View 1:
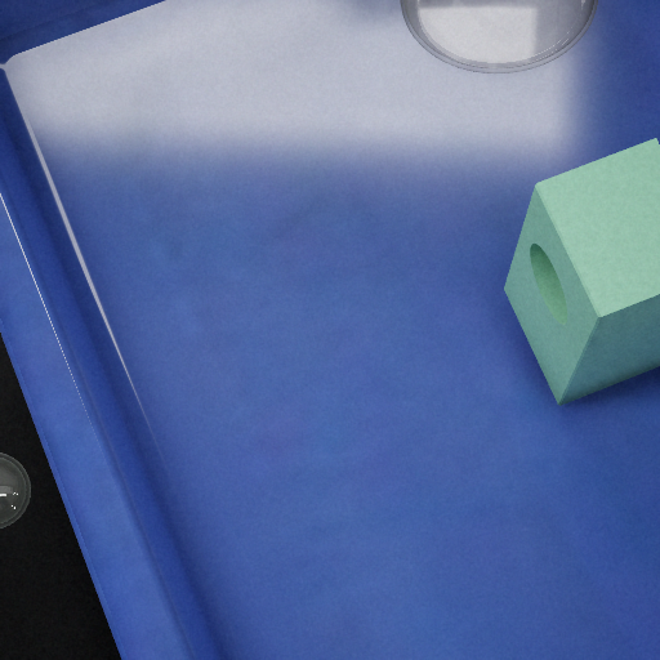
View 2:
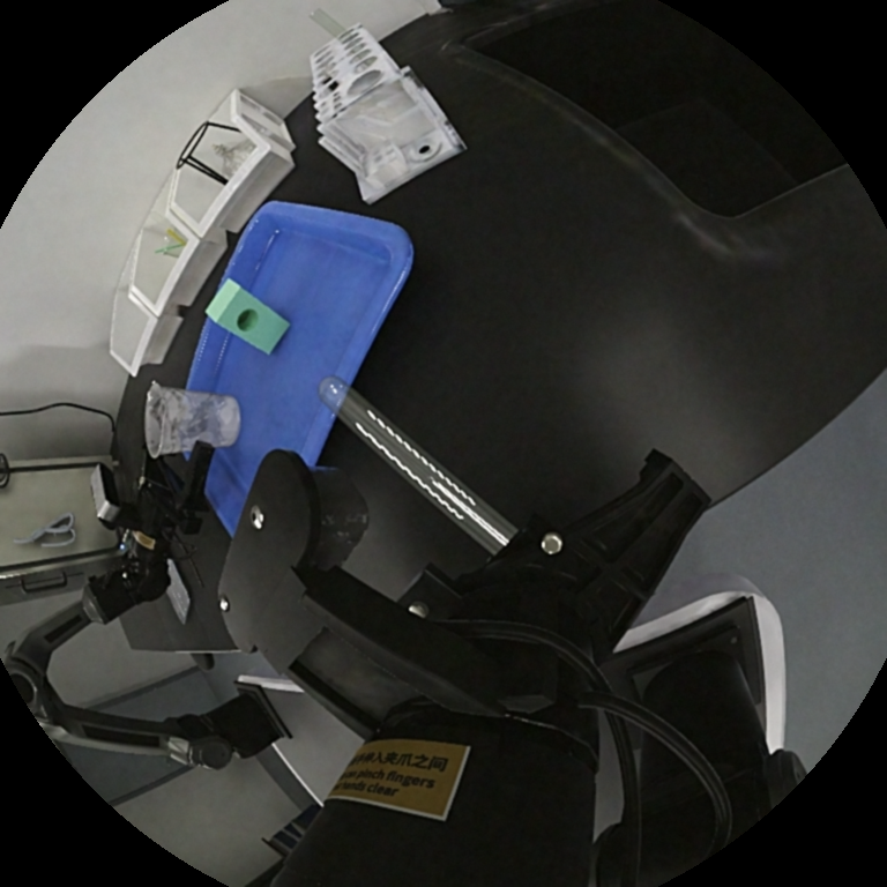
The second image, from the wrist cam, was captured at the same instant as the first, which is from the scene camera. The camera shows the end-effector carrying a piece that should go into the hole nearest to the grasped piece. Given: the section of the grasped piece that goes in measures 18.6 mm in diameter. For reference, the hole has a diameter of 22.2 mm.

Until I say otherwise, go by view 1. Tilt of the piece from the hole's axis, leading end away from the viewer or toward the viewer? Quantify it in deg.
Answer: 11 deg toward

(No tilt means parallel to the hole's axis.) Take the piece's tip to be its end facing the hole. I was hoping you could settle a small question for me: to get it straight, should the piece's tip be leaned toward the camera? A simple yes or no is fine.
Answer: No

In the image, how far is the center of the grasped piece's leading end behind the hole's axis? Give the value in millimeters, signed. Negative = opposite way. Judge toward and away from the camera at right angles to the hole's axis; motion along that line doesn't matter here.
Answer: -12.2

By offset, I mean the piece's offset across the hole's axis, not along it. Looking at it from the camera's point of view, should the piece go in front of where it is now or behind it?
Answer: behind

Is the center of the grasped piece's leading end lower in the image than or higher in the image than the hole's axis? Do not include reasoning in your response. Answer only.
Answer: Higher

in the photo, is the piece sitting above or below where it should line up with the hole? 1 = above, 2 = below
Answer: 1

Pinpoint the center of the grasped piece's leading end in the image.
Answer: (27, 477)

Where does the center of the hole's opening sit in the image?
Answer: (548, 284)

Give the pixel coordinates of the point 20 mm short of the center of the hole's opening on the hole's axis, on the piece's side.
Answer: (477, 311)

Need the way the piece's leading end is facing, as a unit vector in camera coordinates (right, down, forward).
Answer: [0.94, -0.35, -0.04]

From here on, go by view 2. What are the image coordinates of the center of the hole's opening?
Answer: (247, 320)

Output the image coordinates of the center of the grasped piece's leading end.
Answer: (323, 382)

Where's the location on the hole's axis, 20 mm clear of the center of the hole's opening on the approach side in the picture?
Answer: (256, 327)

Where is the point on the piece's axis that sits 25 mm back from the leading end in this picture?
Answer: (349, 406)

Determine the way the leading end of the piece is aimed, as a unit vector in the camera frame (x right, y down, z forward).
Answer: [-0.75, -0.63, 0.18]

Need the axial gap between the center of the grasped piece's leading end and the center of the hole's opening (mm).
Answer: 139.4

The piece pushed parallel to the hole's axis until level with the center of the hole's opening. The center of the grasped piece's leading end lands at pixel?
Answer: (239, 312)

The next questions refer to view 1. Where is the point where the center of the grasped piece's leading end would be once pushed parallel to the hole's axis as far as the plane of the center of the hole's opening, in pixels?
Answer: (557, 272)
